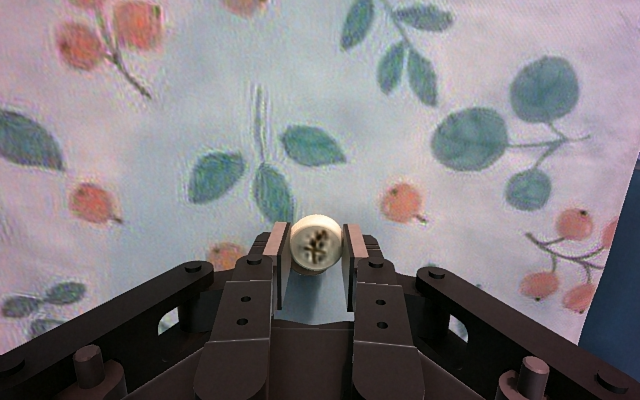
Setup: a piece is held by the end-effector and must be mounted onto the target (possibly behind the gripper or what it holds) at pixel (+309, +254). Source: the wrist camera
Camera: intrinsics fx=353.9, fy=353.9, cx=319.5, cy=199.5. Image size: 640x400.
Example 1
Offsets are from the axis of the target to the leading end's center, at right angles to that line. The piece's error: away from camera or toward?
Toward the camera.
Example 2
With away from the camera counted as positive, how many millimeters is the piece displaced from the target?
-11 mm
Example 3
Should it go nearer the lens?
No
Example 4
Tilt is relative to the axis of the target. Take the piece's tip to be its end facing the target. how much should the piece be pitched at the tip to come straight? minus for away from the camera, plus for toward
-5°
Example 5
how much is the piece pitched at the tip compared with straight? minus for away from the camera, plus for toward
+5°
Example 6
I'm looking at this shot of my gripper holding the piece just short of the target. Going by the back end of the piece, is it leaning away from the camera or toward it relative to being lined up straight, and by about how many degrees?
Away from the camera, 5°
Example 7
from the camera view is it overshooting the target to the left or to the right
to the right
